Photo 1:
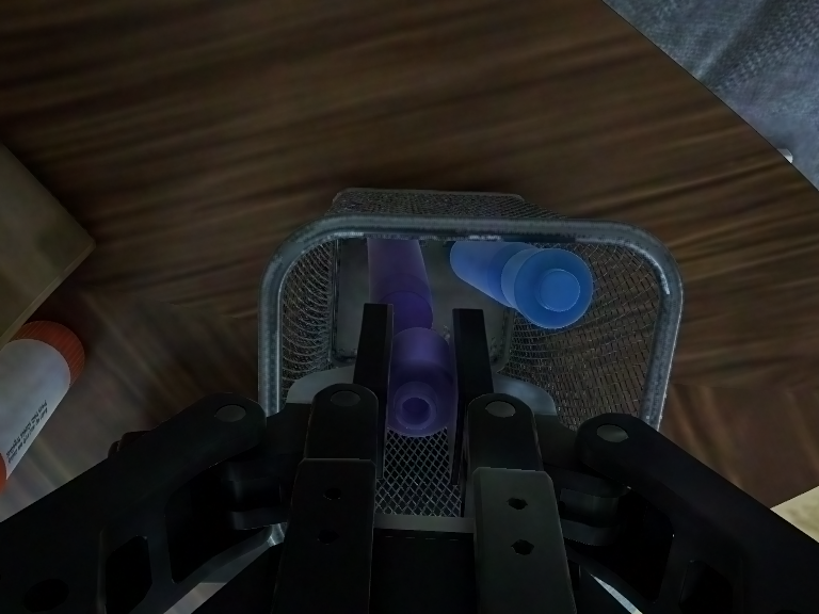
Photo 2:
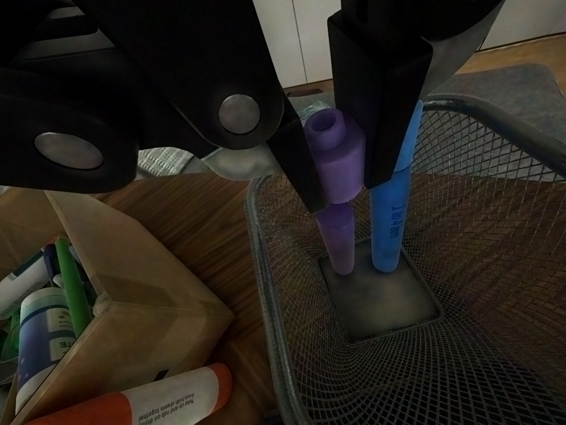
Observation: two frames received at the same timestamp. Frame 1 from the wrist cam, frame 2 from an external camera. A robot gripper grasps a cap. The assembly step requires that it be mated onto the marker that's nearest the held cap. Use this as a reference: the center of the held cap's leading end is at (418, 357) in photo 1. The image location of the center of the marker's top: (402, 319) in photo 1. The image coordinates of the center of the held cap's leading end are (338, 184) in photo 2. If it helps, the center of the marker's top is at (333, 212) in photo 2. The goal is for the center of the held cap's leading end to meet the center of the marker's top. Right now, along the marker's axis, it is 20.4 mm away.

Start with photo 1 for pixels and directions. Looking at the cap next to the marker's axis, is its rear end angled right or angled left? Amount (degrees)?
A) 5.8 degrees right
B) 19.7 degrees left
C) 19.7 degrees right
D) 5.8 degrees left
D
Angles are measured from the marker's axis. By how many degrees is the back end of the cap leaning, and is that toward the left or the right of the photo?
5.8°, toward the left.
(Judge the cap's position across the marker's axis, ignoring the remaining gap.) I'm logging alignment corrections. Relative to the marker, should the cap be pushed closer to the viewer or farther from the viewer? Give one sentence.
It should be pushed closer to the viewer.
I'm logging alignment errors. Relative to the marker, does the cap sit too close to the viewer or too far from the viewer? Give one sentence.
It sits too far from the viewer.
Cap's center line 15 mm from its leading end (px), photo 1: (417, 386)
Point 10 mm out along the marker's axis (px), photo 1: (405, 334)
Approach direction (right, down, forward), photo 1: [-0.08, -0.35, 0.93]
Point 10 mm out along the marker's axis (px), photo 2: (332, 200)
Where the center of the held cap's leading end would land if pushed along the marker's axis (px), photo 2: (340, 213)
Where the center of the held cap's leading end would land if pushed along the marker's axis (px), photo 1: (411, 325)
